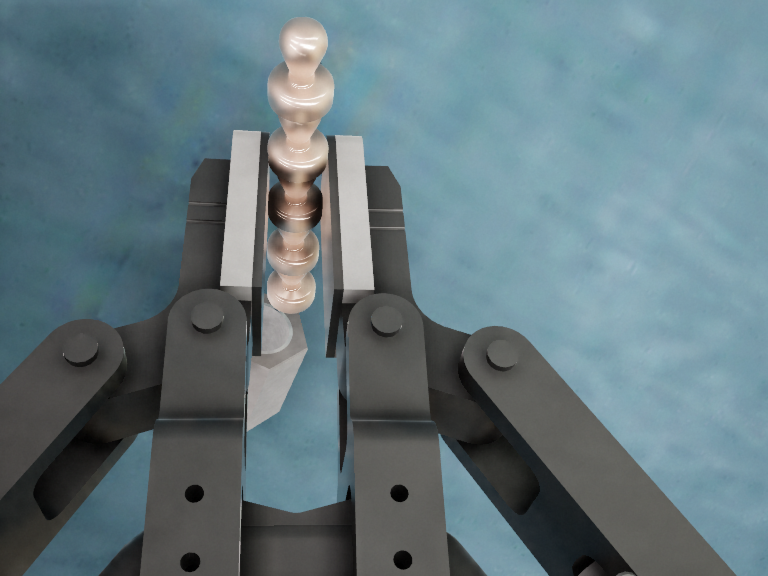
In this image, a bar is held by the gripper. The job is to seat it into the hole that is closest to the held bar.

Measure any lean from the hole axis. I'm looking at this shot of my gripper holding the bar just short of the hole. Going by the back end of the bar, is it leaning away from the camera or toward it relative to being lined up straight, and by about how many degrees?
Toward the camera, 13°
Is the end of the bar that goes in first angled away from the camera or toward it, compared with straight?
away
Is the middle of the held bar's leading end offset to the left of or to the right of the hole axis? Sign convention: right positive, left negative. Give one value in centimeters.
0.4
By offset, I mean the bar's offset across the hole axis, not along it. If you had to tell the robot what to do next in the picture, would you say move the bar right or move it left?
I'd say move it left.
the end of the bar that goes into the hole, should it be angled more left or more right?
left
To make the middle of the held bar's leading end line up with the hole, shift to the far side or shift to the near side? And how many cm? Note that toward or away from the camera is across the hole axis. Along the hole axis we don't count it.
0.4 cm to the near side
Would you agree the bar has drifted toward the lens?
No
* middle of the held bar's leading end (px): (290, 294)
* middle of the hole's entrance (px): (260, 327)
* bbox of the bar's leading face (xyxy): [266, 273, 314, 315]
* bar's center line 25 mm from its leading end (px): (293, 232)
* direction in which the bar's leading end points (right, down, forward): [-0.11, 0.52, 0.85]
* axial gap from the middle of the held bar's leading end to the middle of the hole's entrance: 1.0 cm
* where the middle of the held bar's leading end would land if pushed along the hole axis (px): (280, 319)
